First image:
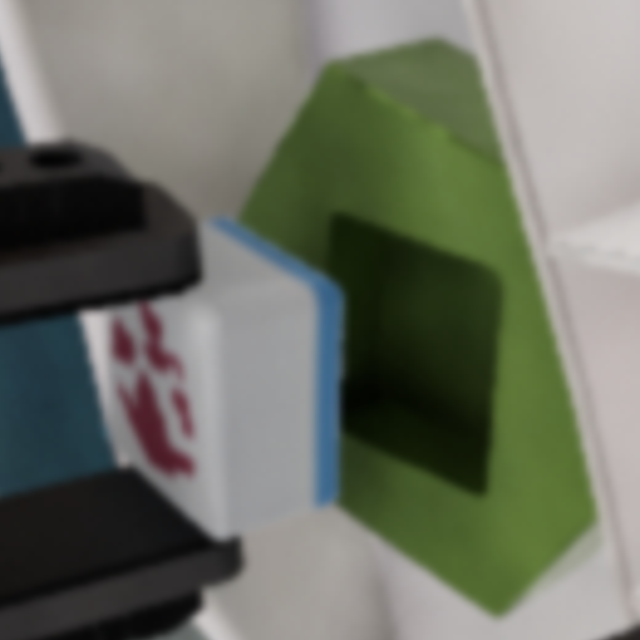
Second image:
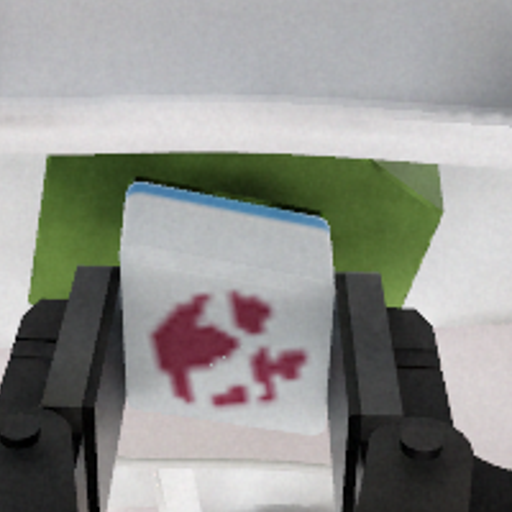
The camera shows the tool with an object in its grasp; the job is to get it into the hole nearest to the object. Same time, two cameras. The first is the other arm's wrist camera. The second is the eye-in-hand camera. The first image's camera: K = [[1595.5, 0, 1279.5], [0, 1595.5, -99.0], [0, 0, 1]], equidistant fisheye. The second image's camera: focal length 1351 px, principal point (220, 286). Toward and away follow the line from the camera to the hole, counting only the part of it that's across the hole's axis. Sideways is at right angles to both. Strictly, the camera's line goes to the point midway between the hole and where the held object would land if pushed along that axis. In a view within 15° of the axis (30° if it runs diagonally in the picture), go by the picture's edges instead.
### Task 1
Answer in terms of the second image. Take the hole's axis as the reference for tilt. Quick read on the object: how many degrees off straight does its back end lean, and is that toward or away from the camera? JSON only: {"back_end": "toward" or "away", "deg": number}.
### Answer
{"back_end": "toward", "deg": 9}
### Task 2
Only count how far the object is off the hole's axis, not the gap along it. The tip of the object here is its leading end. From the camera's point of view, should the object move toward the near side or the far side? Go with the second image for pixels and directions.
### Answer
Toward the far side.
